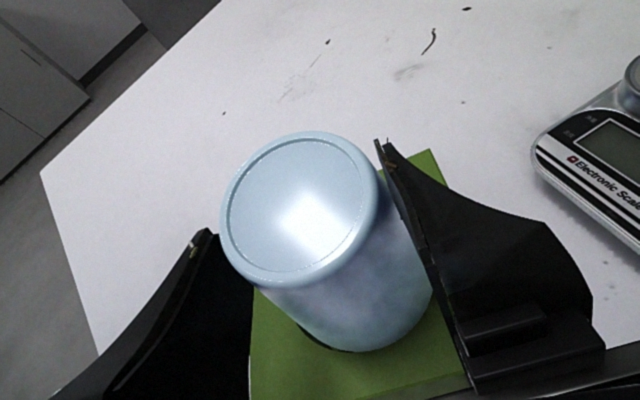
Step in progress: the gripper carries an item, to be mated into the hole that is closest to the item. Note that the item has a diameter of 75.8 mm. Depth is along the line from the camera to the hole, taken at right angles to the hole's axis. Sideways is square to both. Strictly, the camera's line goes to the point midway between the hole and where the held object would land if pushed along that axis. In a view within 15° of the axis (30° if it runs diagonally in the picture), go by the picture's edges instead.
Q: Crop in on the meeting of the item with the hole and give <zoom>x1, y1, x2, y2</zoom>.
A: <zoom>170, 10, 560, 400</zoom>
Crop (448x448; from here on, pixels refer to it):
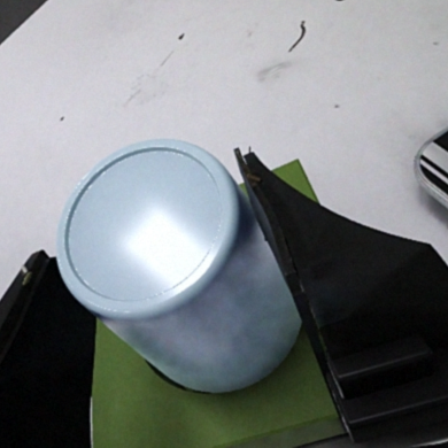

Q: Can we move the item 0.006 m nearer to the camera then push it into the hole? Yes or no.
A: No. That move goes the wrong way. Tilt the item's tail end 11° further from the camera, pivoting on its bottom. Shift the item 0.006 m further from the camera. Then guide it straight in.

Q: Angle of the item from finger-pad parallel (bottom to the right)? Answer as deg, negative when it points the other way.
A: -1

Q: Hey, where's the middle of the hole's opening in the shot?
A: [210, 299]

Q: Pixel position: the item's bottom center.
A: [214, 298]

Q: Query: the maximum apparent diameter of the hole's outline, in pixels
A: 180 px

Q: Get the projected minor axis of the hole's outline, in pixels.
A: 155 px

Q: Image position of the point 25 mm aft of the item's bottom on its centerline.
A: [197, 281]

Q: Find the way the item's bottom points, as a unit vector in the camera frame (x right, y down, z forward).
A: [0.34, 0.43, 0.84]

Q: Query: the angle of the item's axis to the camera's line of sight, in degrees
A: 22°

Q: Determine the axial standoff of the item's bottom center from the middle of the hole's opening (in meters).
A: 0.007 m

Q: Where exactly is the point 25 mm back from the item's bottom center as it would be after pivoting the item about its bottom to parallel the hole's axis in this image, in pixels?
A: [190, 273]

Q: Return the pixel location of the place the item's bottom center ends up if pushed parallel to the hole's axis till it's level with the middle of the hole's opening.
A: [220, 305]
